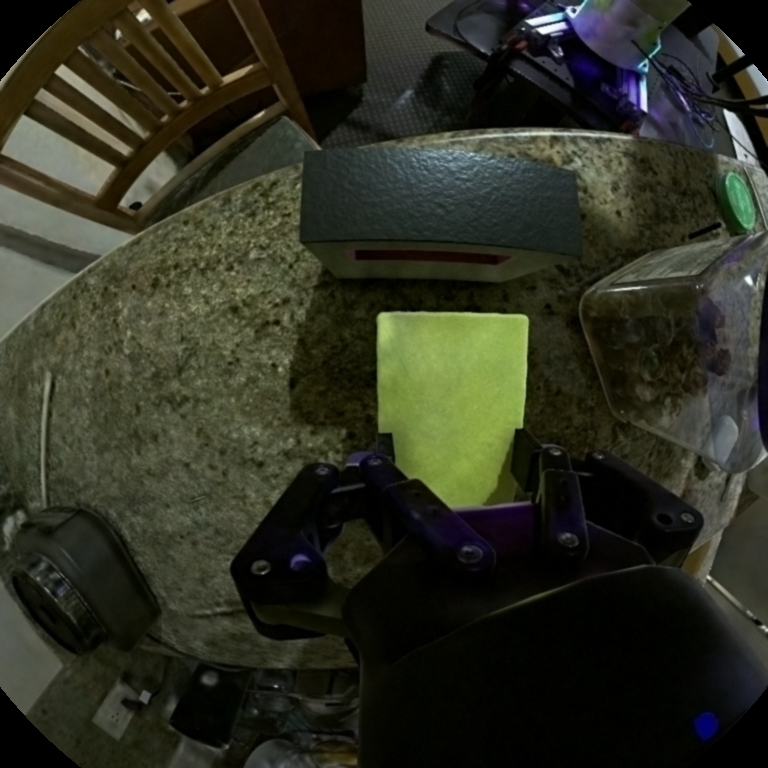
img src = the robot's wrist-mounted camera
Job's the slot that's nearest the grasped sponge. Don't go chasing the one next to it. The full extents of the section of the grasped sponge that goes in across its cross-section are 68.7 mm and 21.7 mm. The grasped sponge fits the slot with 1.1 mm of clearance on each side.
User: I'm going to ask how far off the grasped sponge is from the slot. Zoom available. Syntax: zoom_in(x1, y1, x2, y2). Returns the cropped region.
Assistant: zoom_in(250, 160, 660, 570)
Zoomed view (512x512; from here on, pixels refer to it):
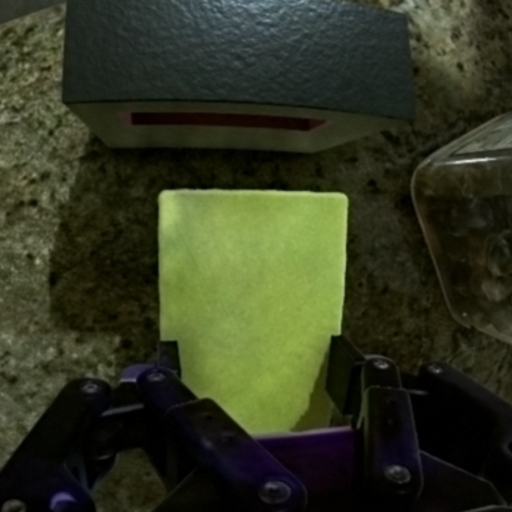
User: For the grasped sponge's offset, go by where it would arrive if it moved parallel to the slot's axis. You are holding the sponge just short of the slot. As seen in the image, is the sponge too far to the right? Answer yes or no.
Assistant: Yes
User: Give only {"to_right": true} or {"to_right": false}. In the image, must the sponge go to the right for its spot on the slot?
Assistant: {"to_right": false}
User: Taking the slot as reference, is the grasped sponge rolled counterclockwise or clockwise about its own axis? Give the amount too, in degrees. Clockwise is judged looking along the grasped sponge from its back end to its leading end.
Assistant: 0°
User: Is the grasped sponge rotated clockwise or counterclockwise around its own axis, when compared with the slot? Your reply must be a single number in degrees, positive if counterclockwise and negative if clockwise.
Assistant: 0
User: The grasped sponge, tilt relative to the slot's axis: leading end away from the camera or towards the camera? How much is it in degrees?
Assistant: 0°
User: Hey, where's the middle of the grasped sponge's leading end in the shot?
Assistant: (252, 190)
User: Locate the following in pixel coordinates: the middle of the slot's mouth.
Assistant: (226, 120)
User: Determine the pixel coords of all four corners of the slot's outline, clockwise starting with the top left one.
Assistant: (125, 112), (329, 120), (308, 131), (131, 125)
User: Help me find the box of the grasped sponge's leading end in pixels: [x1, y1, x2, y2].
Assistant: [159, 189, 348, 193]
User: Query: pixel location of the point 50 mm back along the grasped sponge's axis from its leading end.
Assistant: (249, 323)
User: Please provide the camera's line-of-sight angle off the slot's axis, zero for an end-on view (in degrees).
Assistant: 78°
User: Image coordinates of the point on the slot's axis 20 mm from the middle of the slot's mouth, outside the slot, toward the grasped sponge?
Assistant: (226, 173)
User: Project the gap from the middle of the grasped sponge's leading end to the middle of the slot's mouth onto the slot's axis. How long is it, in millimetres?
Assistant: 25.7 mm
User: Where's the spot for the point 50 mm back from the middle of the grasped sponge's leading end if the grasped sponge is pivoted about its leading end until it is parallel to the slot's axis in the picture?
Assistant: (248, 323)
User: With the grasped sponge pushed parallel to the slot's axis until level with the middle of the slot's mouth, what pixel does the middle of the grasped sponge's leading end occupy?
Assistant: (252, 121)
